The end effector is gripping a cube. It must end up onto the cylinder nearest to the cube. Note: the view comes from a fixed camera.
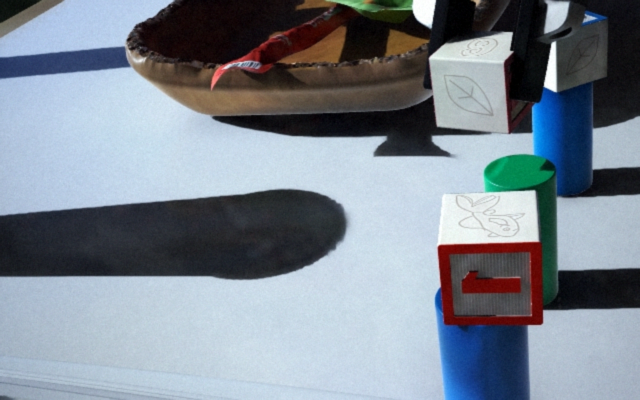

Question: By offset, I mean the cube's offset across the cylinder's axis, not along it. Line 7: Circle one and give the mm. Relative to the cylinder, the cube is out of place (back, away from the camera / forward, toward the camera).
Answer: Back, away from the camera, 6 mm
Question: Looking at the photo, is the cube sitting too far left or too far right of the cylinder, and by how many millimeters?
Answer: Too far left, 12 mm
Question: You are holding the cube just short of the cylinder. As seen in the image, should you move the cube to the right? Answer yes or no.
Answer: Yes
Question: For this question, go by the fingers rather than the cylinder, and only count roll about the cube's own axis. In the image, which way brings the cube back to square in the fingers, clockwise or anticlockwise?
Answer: clockwise
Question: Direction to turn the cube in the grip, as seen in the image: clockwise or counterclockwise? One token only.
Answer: clockwise
